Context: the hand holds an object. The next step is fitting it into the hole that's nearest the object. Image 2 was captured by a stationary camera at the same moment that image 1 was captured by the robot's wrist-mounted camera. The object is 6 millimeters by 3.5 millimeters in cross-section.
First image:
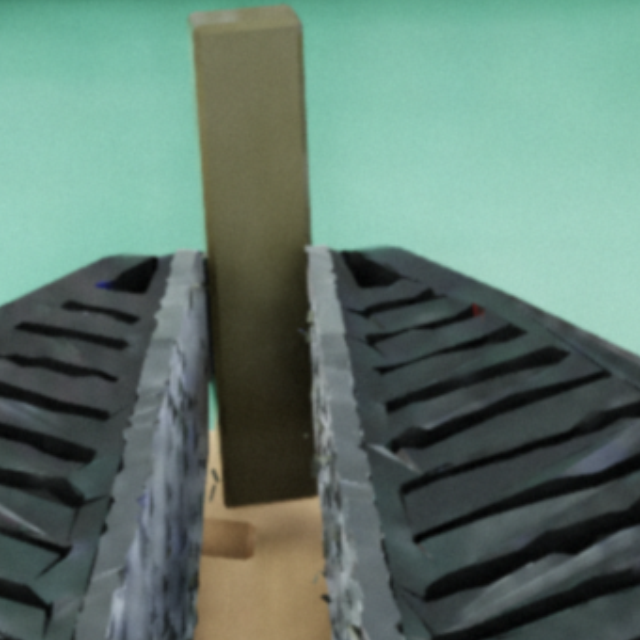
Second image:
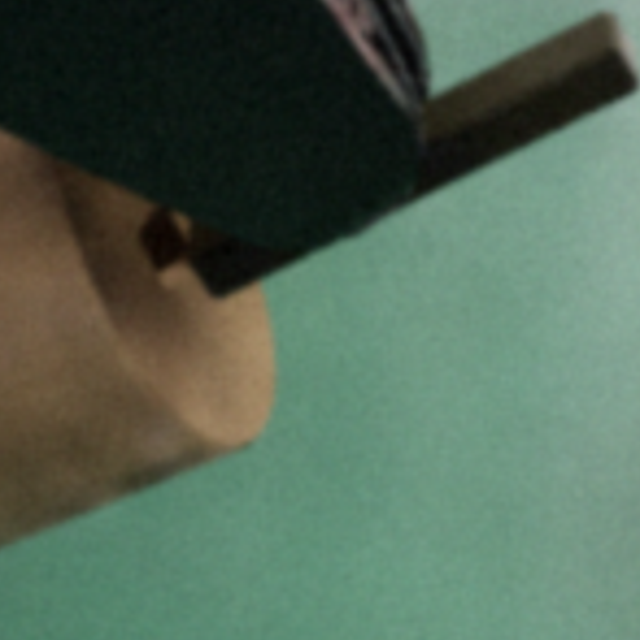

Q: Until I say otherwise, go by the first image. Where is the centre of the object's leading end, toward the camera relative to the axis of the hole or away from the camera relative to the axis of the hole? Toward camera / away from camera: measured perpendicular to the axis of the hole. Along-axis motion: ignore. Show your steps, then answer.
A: The first image: leading end at (270, 492), hole at (199, 535)
The second image: leading end at (199, 261), hole at (166, 245)
Let g be the gap along the axis, d the offset away from the first image's camera, and s the offset to the right in the first image
s ≈ 4.0 mm
In the first image it looks 3.0 mm out along the axis: 0.85 g + 0.53 d - 0.01 s = 3.0
In the second image it looks 1.8 mm across the axis (down is positive): 0.97 d + 0.25 s = 1.8
Solving: g = 3.1 mm, d = 0.8 mm
=> away

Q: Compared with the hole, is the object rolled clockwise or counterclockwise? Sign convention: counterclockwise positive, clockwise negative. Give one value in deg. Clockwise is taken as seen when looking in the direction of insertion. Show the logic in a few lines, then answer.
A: Across its leading end, its midline runs from (221, 498) to (318, 485)
Matched to the hole, that would run from (220, 493) to (319, 490)
So it's rolled about 12° counterclockwise
=> 12

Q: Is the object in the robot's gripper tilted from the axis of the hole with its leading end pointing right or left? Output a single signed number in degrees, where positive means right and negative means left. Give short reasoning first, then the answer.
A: Leading end at (270, 492)
30 mm back along its center line: (243, 14)
If it were straight, that would be at (325, 13)
The difference has a component of 81.4 px left
At about 18.27 px/mm, that's 81.4 / 18.27 = 4.5 mm
Its back end leans asin(4.5 / 30) = 9° that way, so its leading end points right
=> 9

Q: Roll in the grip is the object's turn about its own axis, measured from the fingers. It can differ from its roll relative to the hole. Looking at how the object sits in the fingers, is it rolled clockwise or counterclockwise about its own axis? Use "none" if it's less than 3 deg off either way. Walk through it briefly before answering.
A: Across its leading end, its midline runs from (221, 498) to (318, 485)
Square in the fingers, that would run from (220, 494) to (319, 489)
So it's rolled about 10° counterclockwise
=> counterclockwise

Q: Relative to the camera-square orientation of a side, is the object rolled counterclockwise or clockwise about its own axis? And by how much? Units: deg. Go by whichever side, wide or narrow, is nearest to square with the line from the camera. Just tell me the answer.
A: counterclockwise, 8 deg

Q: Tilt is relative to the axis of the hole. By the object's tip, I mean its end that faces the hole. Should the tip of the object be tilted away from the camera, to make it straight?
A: No

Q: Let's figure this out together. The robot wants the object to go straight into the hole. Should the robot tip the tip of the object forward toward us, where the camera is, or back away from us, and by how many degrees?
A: Forward toward us, 2 degrees.
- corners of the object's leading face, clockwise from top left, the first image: (217, 483), (313, 470), (324, 500), (225, 514)
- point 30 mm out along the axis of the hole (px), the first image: (246, 62)
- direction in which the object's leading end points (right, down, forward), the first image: [0.04, 0.94, 0.35]
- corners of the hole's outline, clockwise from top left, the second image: (162, 197), (194, 255), (169, 294), (137, 236)
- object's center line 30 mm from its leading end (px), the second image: (627, 47)
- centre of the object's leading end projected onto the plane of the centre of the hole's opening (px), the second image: (156, 279)
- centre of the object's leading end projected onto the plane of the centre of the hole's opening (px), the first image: (265, 535)

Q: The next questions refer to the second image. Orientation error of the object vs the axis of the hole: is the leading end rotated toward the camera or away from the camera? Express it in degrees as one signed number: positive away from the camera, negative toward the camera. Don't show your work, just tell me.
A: -8

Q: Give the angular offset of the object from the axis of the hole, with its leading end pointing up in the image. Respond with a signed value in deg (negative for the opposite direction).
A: -4

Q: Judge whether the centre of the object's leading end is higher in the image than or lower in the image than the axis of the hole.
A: lower

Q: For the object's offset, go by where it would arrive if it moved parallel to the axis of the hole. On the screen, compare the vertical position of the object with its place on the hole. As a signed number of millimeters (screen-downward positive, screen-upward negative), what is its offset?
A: +1.8 mm
